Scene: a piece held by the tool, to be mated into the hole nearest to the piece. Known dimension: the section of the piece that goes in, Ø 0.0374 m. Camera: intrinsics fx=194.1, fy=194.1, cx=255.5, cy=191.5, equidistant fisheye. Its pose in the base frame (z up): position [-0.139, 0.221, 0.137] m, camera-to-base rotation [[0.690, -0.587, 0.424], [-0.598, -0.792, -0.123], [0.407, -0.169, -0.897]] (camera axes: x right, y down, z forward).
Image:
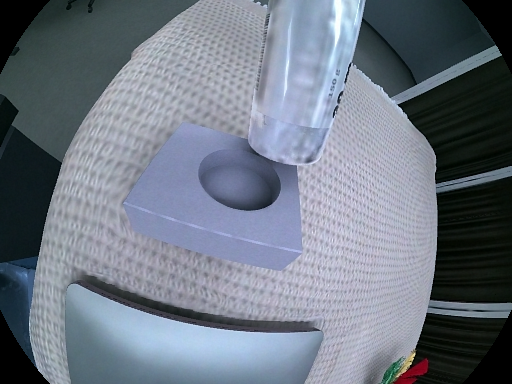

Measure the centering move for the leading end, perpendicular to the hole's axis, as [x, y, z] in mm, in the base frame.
[-23.3, 6.1, 4.6]

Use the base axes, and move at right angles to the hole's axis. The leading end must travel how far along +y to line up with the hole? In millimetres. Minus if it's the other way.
6.1

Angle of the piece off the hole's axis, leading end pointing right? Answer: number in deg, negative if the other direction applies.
10

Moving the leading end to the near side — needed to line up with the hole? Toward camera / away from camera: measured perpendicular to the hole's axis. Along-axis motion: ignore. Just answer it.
yes

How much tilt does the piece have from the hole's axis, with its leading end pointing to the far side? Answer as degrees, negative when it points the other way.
-6

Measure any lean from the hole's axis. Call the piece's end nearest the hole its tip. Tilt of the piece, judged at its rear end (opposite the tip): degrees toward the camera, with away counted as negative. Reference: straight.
-6°

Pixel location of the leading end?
(284, 147)

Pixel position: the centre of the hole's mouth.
(241, 175)

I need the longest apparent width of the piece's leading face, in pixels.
74 px

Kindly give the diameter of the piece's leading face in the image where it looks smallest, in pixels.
30 px

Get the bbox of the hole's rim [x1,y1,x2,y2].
[198, 149, 280, 210]

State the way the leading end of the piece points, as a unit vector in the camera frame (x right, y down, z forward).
[-0.15, 0.77, 0.62]

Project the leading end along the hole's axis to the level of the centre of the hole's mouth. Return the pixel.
(277, 162)

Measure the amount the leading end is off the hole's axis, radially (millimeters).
24.5 mm
